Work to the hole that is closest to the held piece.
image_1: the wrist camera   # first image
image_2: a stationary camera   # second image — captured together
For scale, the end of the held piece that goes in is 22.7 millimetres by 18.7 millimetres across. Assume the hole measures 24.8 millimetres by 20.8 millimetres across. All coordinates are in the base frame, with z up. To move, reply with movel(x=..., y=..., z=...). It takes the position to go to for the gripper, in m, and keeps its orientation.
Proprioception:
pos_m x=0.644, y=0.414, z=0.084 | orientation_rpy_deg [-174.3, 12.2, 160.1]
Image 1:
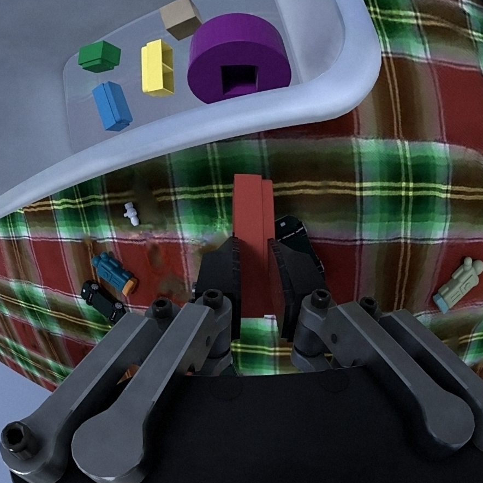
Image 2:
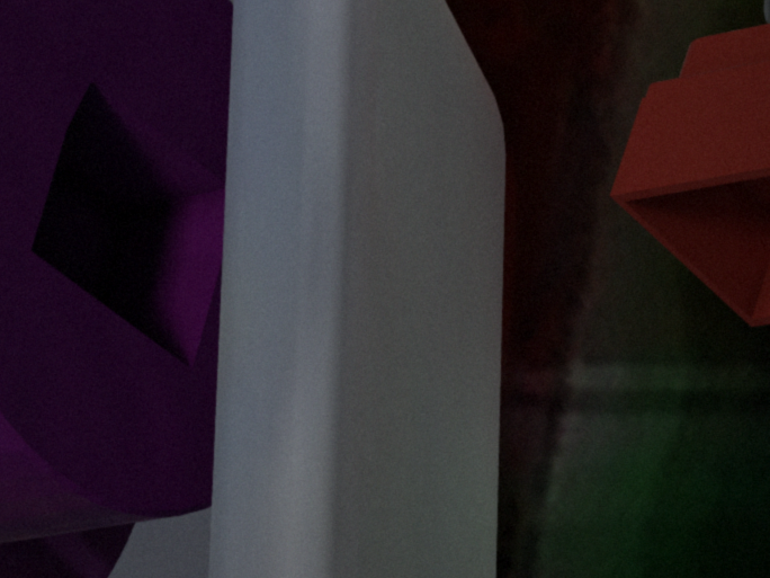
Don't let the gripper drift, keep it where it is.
movel(x=0.644, y=0.414, z=0.084)
